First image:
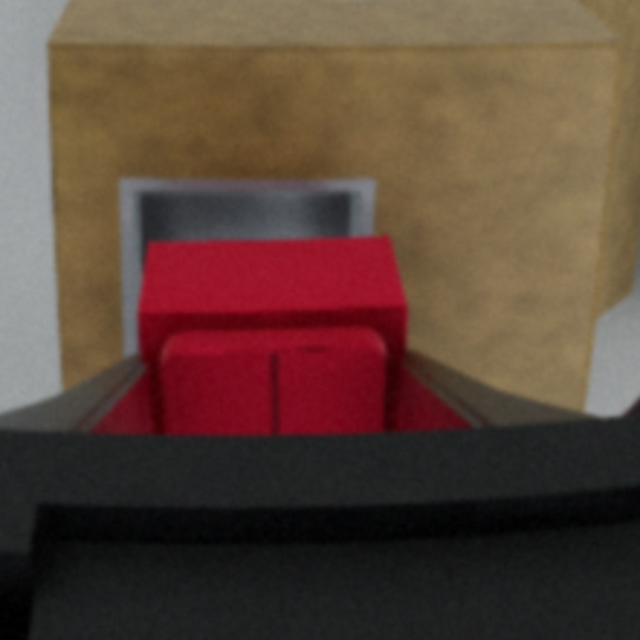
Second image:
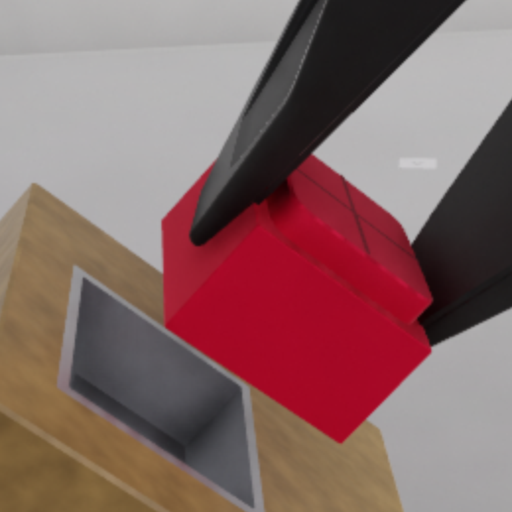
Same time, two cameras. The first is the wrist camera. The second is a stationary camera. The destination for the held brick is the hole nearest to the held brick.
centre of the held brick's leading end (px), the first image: [271, 341]
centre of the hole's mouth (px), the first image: [246, 292]
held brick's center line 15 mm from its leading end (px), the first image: [274, 401]
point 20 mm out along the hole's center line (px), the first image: [248, 360]
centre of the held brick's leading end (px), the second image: [246, 327]
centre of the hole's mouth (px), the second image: [164, 387]
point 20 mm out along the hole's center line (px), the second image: [252, 292]
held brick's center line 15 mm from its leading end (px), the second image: [313, 256]
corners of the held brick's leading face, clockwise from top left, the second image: [160, 220], [313, 327], [340, 445], [163, 327]
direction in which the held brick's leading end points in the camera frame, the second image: [-0.66, 0.72, 0.21]
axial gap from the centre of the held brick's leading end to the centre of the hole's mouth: 15 mm
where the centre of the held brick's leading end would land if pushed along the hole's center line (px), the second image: [180, 397]
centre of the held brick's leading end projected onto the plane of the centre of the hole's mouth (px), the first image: [267, 291]
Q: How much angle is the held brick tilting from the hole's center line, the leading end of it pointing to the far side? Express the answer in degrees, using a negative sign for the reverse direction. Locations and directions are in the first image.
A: -1
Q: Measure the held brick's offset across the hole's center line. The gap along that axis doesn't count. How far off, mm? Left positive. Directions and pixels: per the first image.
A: -3 mm
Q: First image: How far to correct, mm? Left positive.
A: 3 mm
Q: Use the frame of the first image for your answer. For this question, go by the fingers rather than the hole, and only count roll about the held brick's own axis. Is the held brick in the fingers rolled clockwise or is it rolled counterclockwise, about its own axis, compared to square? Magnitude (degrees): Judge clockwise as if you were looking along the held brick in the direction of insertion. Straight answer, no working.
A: 1 degree counterclockwise
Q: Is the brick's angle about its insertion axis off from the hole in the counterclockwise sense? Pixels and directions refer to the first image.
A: Yes.
